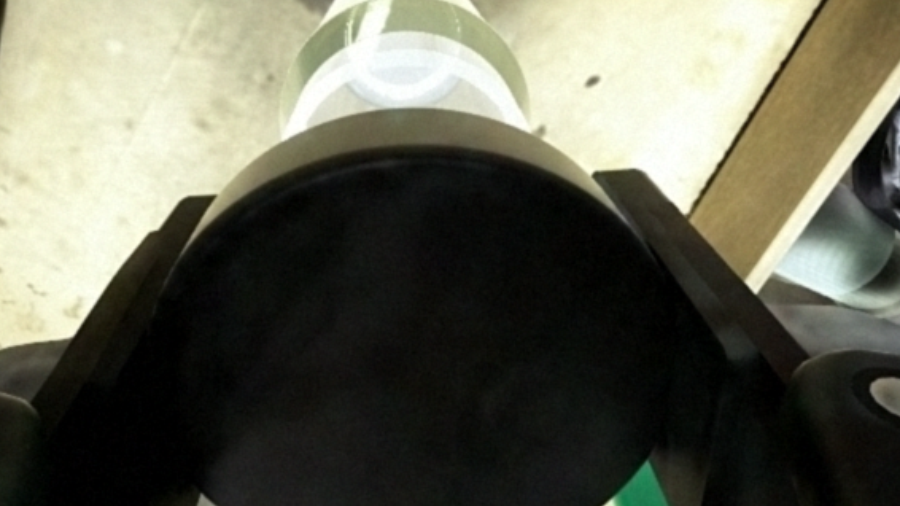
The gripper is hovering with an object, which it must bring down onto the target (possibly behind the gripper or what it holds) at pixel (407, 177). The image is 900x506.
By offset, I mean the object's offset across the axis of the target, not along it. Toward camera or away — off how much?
3 mm away from the camera.
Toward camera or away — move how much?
3 mm toward the camera.
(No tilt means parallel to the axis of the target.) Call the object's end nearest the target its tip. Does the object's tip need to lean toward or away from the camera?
It needs to lean toward the camera.
